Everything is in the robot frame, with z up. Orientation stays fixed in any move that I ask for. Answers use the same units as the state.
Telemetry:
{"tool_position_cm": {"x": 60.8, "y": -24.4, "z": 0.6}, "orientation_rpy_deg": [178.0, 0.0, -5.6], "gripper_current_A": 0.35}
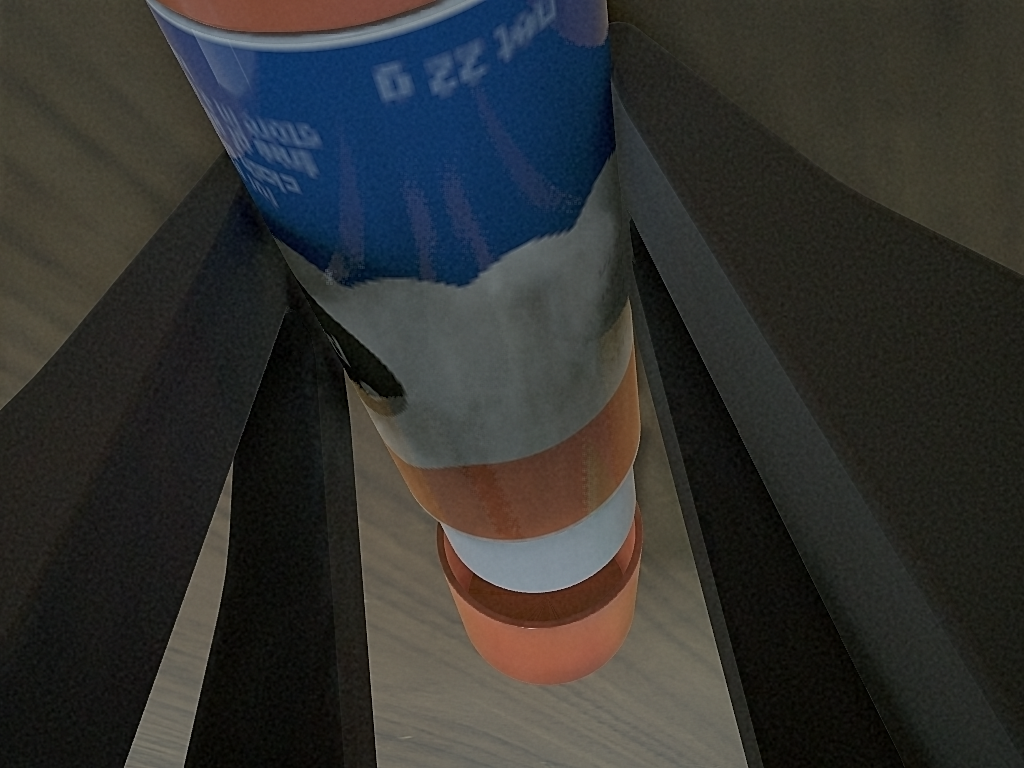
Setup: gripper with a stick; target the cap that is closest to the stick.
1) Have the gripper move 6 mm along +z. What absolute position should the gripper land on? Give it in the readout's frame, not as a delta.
{"x": 60.8, "y": -24.4, "z": 1.2}
